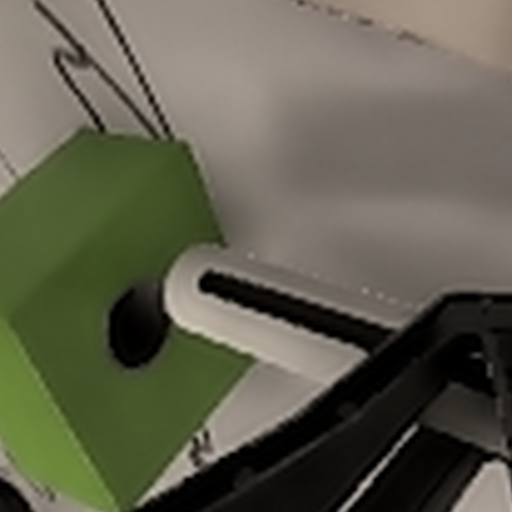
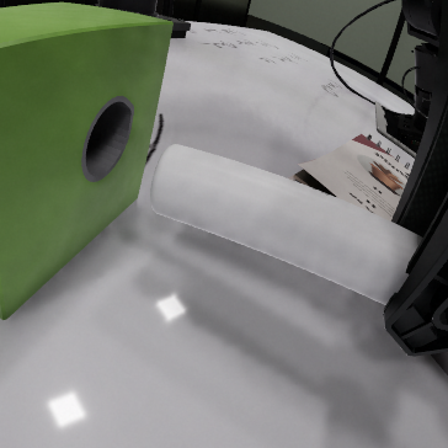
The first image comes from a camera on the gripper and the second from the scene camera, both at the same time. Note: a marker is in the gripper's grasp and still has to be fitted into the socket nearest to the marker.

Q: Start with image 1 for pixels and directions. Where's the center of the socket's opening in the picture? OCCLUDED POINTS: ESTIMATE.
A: (138, 325)
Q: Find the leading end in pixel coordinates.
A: (194, 285)
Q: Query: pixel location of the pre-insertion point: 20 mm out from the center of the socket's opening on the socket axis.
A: (214, 346)
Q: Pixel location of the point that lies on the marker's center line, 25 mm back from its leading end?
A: (287, 317)
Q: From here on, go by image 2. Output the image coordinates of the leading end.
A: (162, 177)
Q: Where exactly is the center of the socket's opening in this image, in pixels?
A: (110, 138)
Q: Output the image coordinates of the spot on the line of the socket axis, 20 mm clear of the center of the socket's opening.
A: (194, 175)
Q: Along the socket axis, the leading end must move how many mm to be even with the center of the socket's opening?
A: 11.5 mm
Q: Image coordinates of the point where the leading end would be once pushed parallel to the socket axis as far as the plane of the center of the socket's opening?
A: (120, 158)
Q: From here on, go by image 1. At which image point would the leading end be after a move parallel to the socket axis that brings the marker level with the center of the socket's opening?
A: (151, 275)
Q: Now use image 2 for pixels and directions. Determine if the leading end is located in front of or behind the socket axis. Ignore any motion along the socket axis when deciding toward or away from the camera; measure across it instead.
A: Behind
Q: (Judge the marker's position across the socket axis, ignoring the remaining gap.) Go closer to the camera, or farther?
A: Closer.
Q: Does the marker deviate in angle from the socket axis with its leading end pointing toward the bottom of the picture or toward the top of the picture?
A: Down
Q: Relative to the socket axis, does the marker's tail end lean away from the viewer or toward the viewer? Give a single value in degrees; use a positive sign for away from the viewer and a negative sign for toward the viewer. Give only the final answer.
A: -2
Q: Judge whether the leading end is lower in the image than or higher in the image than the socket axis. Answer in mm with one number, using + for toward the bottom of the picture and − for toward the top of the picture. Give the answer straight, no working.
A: 3.4
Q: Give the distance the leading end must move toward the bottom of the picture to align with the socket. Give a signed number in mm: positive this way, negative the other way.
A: -3.4
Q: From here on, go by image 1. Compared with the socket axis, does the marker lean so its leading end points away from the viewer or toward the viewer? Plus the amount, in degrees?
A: 7 deg away
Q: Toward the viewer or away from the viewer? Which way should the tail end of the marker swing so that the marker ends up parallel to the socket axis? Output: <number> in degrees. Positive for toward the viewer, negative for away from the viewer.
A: -7
